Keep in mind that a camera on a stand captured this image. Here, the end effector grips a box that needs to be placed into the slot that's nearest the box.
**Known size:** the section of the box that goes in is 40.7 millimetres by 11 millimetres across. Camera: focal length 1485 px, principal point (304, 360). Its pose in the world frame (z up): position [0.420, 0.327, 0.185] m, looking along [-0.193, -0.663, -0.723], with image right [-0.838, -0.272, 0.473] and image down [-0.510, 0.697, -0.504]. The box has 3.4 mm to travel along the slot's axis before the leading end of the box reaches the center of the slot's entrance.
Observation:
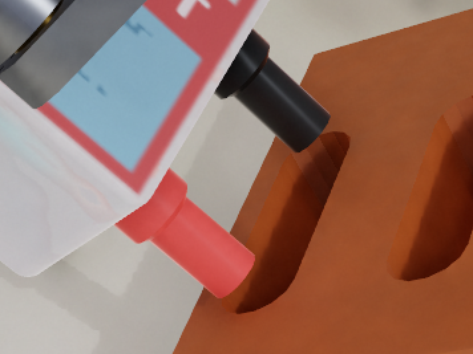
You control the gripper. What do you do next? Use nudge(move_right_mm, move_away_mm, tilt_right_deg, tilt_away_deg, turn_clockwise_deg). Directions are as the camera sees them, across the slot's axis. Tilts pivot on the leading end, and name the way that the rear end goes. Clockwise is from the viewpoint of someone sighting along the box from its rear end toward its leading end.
nudge(0.5, 0.1, 17, -11, -9)
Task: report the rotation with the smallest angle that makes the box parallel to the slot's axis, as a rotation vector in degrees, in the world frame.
[0, -20, -1]
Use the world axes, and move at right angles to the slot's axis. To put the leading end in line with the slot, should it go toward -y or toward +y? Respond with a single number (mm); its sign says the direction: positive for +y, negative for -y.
-0.4
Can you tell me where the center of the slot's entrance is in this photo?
(288, 217)
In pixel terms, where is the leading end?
(275, 201)
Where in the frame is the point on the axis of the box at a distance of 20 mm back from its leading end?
(173, 111)
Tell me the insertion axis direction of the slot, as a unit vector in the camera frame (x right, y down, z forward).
[0.44, 0.70, 0.56]
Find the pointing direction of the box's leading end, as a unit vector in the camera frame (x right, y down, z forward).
[0.72, 0.60, 0.36]
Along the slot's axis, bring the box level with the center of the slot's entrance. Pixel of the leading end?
(285, 219)
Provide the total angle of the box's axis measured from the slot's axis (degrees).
20
